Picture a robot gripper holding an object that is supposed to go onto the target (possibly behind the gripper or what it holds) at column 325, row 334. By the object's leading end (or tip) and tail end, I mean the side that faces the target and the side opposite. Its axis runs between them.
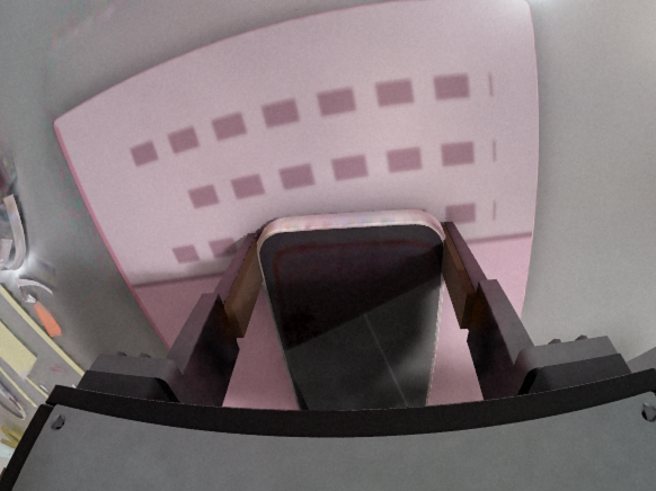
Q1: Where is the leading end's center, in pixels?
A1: [359, 353]
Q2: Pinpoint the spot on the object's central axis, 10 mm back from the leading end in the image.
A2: [359, 367]
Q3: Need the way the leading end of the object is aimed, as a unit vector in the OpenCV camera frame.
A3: [0.06, -0.55, 0.83]
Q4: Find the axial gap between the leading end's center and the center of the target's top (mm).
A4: 4
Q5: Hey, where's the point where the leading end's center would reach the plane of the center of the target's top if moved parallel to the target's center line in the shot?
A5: [360, 347]
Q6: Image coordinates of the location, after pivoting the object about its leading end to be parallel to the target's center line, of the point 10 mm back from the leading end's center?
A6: [359, 367]
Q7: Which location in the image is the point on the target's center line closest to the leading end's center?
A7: [324, 340]
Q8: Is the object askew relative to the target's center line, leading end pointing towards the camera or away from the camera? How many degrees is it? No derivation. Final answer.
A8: 2 degrees away
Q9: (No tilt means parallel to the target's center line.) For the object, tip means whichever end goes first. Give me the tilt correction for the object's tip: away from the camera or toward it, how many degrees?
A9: Toward the camera, 2°
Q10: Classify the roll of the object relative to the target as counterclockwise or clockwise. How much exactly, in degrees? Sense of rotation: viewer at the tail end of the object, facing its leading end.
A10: 5 degrees clockwise
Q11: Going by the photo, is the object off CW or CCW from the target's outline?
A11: It's off 5° CW.
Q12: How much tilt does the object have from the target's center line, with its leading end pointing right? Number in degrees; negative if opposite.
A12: -1
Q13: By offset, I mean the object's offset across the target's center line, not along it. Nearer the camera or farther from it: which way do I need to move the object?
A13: Nearer the camera.
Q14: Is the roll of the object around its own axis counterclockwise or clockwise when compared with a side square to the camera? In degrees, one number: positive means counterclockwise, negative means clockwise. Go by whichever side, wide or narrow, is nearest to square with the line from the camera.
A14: 3
